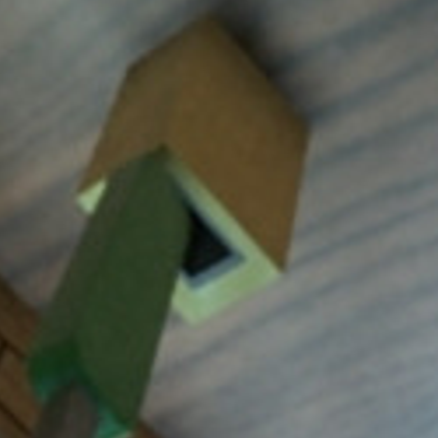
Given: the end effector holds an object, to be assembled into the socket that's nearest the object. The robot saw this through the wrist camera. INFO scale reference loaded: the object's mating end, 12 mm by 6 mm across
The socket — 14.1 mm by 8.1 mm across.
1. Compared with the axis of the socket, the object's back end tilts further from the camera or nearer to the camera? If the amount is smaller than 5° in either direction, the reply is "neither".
nearer
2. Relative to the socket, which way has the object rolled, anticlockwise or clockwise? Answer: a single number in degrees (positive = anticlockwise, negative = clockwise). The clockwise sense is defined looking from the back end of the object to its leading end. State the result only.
-8
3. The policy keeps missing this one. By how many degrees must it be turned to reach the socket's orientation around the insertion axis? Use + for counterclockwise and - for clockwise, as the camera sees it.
8°
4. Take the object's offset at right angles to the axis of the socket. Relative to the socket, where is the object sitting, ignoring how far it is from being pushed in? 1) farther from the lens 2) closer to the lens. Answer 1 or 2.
2
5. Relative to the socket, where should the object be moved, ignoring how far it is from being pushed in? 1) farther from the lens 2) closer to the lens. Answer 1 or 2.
1
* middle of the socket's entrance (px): (180, 232)
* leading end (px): (154, 192)
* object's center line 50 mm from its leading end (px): (94, 353)
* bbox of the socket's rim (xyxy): [127, 182, 234, 279]
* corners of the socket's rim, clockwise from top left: (127, 209), (170, 182), (234, 254), (190, 279)
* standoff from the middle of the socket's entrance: 5.5 mm
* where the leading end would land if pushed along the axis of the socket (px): (161, 170)
